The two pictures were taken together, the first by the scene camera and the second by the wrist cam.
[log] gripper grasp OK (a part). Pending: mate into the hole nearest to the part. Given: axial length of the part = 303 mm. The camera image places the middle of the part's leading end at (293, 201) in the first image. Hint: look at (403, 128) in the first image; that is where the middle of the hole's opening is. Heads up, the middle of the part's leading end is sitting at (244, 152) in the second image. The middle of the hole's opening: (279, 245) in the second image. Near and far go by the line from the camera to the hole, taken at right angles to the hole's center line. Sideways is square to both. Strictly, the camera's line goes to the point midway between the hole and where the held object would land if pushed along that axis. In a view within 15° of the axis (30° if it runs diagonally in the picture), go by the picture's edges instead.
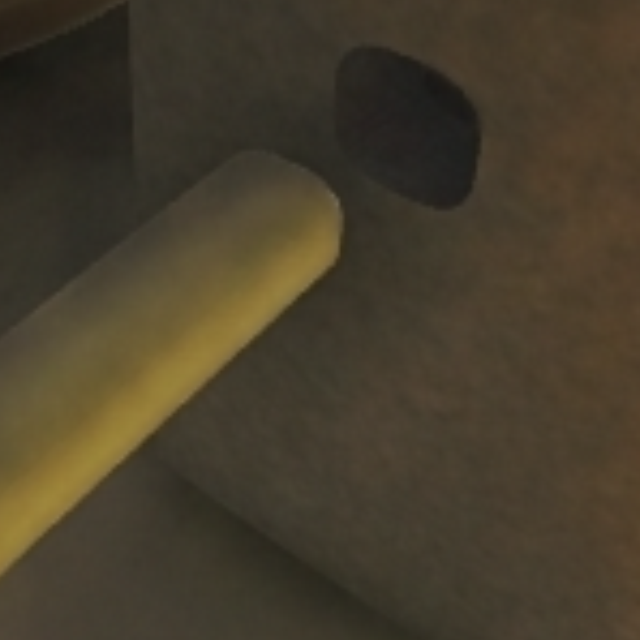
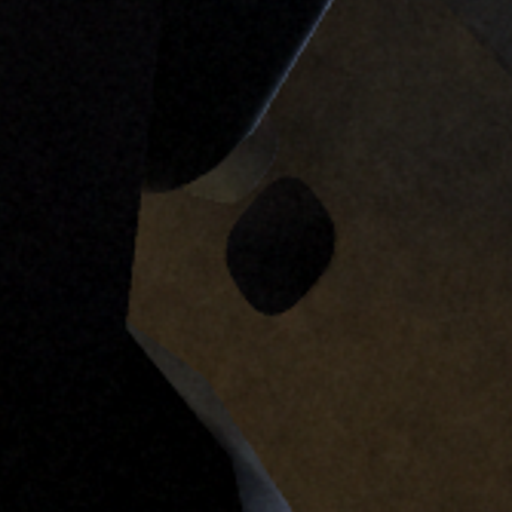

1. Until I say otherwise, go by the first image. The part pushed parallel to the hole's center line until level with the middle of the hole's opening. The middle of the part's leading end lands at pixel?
(340, 169)
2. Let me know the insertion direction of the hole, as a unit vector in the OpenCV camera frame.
[0.54, -0.43, 0.73]
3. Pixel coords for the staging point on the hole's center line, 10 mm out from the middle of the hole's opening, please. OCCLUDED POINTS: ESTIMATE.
(319, 185)
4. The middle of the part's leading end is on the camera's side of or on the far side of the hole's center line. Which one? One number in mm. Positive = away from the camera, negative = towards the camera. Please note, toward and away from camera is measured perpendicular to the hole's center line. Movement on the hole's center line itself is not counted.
8.5
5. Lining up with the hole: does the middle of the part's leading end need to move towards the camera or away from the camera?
towards
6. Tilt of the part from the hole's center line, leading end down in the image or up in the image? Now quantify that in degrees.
up, 4.7°
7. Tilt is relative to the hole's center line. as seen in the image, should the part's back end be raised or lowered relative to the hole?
it should be raised.
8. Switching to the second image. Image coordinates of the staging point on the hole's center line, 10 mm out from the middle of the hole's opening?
(218, 226)
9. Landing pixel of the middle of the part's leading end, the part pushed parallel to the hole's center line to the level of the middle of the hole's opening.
(280, 164)
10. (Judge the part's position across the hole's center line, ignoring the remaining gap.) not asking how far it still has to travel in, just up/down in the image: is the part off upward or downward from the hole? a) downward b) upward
b
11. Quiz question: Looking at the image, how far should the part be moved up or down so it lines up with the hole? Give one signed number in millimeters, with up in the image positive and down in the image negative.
-8.1 mm
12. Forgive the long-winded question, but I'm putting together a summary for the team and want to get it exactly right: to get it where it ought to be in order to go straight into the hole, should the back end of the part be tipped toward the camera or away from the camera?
Toward
